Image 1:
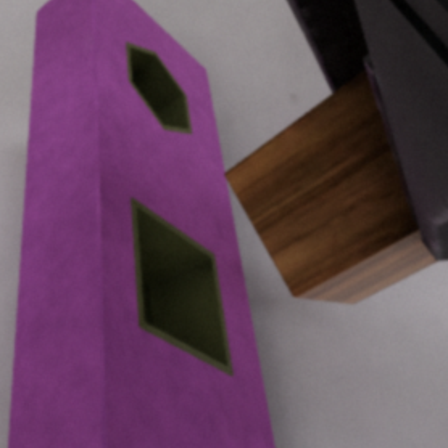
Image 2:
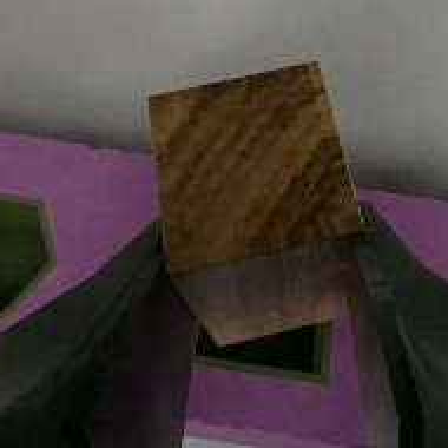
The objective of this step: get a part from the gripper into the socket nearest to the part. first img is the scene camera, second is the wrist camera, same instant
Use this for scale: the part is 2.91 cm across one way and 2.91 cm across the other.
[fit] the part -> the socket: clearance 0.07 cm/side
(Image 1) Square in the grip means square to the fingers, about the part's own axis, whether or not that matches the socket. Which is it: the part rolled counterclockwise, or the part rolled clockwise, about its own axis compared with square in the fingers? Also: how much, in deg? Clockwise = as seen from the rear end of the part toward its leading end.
10° counterclockwise

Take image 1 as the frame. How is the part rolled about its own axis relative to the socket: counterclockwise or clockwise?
Counterclockwise

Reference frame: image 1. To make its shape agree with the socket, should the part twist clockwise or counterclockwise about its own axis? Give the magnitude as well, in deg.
19° clockwise
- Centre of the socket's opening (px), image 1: (181, 286)
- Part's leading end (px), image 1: (288, 241)
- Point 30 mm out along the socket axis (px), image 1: (302, 235)
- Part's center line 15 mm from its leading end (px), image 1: (355, 200)
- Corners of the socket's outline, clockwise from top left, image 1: (136, 206), (211, 257), (227, 366), (144, 321)
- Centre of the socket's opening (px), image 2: (264, 296)
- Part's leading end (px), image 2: (272, 259)
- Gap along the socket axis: 26.8 mm
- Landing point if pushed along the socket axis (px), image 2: (263, 294)
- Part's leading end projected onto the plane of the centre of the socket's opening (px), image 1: (182, 285)

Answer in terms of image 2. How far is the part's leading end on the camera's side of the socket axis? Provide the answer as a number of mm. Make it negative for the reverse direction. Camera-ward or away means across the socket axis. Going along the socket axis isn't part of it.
-0.3
